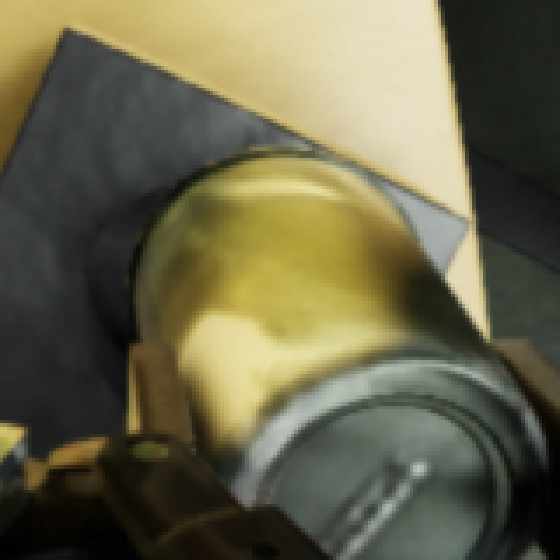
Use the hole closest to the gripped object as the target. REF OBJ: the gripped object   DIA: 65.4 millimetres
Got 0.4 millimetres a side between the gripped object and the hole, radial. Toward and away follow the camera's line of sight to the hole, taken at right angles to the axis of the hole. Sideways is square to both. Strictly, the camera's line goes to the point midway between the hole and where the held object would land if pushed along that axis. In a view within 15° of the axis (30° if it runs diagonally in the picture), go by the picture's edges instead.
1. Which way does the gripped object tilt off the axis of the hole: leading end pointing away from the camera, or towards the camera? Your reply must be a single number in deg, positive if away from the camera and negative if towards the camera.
-3.4
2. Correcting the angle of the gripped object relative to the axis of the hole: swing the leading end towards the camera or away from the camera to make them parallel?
away
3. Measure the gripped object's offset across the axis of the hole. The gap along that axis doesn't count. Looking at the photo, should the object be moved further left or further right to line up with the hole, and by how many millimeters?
Further left, 14.2 mm
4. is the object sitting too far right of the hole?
yes
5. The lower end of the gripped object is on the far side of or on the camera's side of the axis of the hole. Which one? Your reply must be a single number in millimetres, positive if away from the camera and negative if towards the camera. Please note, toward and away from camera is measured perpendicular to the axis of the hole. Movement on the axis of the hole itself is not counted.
-5.7
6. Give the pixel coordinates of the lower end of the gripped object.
(279, 294)
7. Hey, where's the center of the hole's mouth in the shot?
(218, 310)
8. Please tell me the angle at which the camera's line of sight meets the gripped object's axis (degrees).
20.9°
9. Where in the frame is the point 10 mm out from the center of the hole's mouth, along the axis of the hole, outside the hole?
(221, 323)
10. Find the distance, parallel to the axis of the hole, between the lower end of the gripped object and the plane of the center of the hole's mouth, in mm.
Hard to tell from this far: about 20 to 45 mm. A closer look would settle it.
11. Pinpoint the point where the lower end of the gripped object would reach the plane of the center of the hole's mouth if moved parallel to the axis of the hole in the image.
(266, 267)
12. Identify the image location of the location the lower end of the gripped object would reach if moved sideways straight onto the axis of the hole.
(226, 340)
